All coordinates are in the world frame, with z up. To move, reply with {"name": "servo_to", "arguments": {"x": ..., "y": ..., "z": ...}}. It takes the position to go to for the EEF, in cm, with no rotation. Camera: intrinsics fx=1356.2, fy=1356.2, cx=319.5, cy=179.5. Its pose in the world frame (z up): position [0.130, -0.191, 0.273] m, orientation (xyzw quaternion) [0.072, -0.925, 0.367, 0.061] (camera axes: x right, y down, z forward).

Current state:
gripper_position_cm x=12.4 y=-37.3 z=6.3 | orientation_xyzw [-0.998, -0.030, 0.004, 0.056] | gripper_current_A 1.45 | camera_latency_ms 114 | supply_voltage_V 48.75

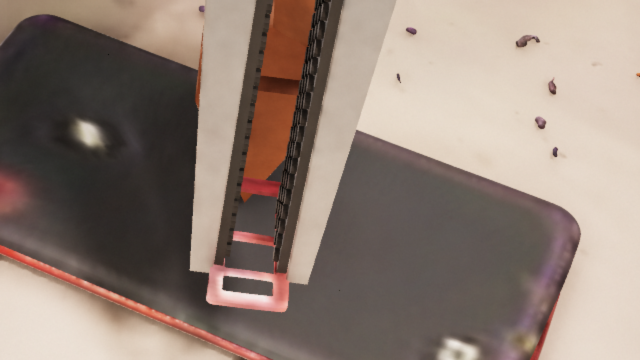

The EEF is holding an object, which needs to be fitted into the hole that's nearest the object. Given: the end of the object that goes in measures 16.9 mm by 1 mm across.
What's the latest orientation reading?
[-0.998, -0.030, 0.004, 0.056]
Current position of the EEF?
x=12.4 y=-37.3 z=6.3
